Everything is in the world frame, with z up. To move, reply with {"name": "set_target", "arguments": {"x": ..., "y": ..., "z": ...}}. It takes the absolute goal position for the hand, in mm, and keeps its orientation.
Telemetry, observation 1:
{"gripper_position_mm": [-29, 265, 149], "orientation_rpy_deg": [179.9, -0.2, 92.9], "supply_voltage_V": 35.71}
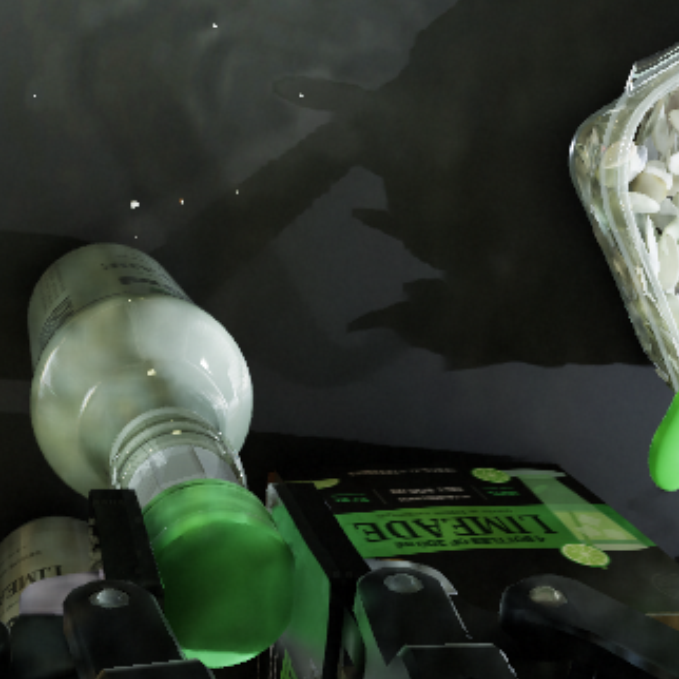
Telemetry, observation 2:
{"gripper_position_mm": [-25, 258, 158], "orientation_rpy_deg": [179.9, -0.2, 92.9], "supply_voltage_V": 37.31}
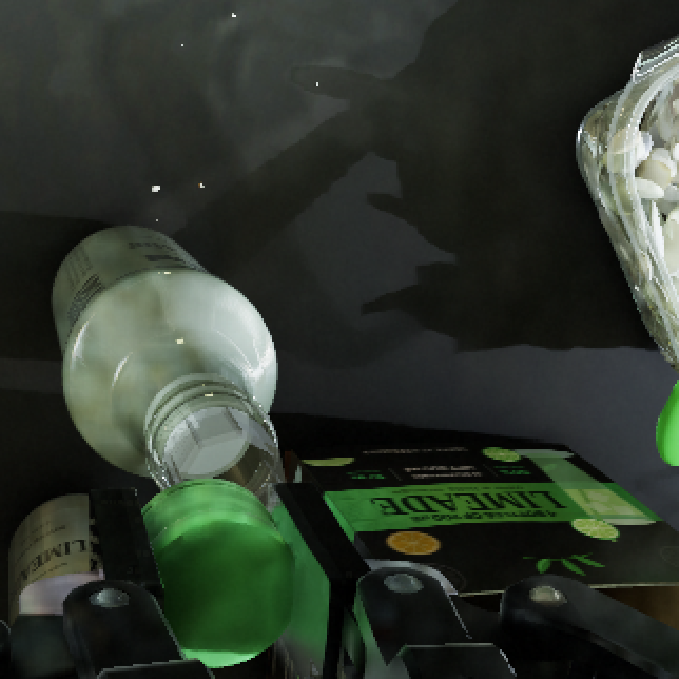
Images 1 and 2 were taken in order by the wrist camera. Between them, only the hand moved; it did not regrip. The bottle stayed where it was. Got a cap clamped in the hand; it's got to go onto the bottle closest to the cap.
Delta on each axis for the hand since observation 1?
[4, -7, 9]
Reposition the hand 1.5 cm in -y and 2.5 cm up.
{"name": "set_target", "arguments": {"x": -25, "y": 243, "z": 183}}
